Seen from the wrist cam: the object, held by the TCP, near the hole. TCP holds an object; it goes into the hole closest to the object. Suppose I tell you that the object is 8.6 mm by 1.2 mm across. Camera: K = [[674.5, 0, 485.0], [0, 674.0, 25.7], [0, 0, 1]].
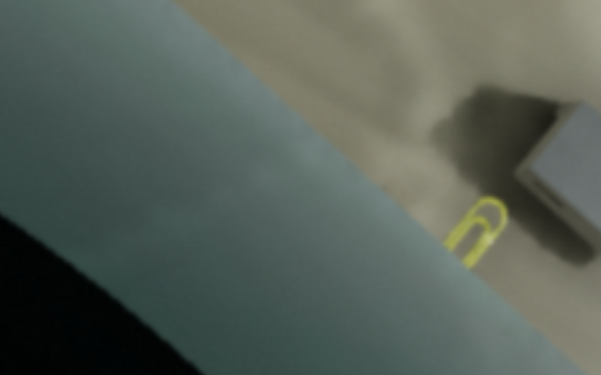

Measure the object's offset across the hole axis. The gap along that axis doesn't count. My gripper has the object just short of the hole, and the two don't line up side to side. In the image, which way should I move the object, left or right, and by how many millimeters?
Right, 8 mm
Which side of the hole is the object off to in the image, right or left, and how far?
Left, 8 mm
